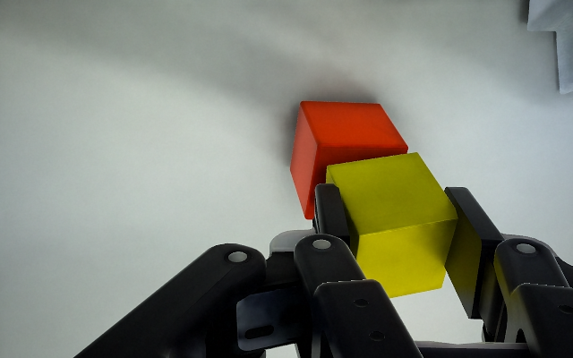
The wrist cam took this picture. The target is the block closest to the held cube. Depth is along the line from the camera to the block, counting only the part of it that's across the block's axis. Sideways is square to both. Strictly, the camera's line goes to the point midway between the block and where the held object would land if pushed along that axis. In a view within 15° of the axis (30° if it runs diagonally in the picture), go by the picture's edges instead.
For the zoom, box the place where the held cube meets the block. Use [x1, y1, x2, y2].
[260, 100, 470, 310]
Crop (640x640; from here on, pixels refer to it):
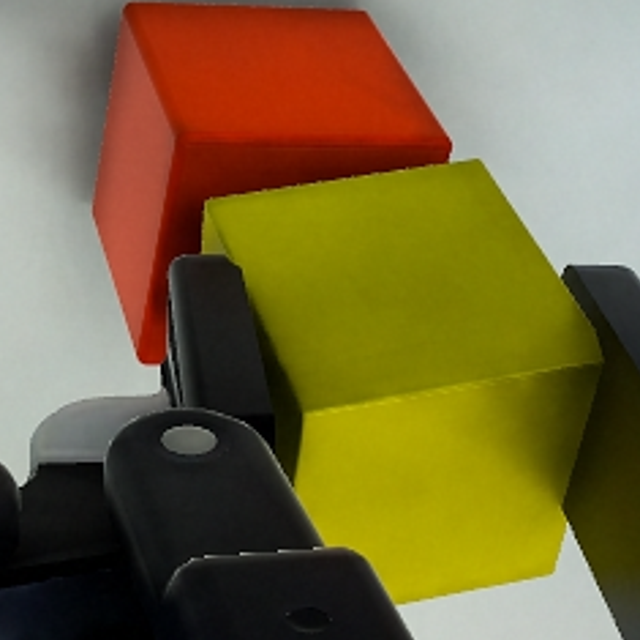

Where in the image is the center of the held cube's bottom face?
[329, 289]

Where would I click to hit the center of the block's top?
[294, 260]

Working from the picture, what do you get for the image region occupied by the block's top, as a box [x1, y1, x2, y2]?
[137, 138, 460, 372]

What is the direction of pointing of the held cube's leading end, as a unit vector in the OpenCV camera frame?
[-0.23, -0.63, 0.74]

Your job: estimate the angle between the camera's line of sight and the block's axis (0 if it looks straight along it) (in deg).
40

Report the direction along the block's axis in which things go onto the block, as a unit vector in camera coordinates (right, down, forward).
[-0.18, -0.57, 0.80]

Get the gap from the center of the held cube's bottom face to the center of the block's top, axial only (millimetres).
3

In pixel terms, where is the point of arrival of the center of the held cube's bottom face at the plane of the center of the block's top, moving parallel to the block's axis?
[321, 272]

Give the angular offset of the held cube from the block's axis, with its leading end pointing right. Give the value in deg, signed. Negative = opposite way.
-1

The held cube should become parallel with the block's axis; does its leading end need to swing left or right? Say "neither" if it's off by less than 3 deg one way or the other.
neither

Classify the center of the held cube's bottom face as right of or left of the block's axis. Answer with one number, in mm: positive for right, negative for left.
2

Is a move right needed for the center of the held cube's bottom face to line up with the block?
no

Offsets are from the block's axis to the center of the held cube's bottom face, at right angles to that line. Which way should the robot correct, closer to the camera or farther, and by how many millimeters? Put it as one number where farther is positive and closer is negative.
-3 mm

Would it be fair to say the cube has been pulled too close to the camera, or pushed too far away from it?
pushed

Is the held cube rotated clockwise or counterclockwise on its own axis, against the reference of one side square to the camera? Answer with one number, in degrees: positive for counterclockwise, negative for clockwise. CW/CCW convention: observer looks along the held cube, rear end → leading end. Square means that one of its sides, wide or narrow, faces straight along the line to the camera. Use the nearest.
-25

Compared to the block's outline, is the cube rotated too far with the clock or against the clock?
against

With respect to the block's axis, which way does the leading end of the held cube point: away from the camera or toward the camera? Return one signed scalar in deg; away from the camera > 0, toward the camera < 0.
-6

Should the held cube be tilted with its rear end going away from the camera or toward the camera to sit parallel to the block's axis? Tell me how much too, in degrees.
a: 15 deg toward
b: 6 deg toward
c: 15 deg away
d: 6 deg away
b
